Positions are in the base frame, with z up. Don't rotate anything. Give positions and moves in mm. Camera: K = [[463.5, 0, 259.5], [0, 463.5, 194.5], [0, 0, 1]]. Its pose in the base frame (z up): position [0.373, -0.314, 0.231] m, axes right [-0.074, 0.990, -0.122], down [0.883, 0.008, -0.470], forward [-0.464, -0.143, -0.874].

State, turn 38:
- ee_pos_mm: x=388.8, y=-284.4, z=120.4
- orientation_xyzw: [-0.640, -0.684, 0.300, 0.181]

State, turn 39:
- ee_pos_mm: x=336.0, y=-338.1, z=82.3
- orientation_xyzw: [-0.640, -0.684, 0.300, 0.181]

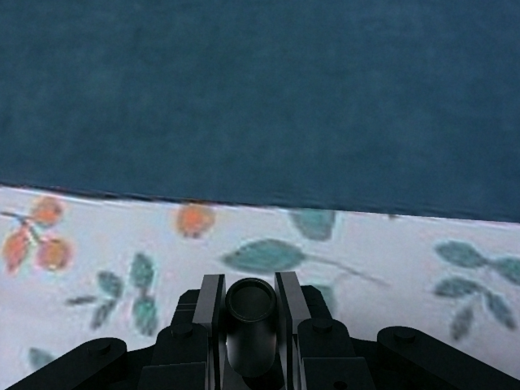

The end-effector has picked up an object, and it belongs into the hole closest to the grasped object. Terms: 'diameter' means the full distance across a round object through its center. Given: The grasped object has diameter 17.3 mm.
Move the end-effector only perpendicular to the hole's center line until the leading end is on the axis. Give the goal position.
x=337.0, y=-332.7, z=82.2
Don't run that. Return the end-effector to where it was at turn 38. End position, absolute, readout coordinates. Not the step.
x=388.8, y=-284.4, z=120.4
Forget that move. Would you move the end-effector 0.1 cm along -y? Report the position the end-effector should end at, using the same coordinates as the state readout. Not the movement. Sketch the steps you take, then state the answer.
Now at x=336.0, y=-338.1, z=82.3
Move by x=0.0, y=-1.0, z=0.0
x: 336.0 + 0.0 = 336.0
y: -338.1 - 1.0 = -339.1
z: 82.3 + 0.0 = 82.3
=> x=336.0, y=-339.1, z=82.3
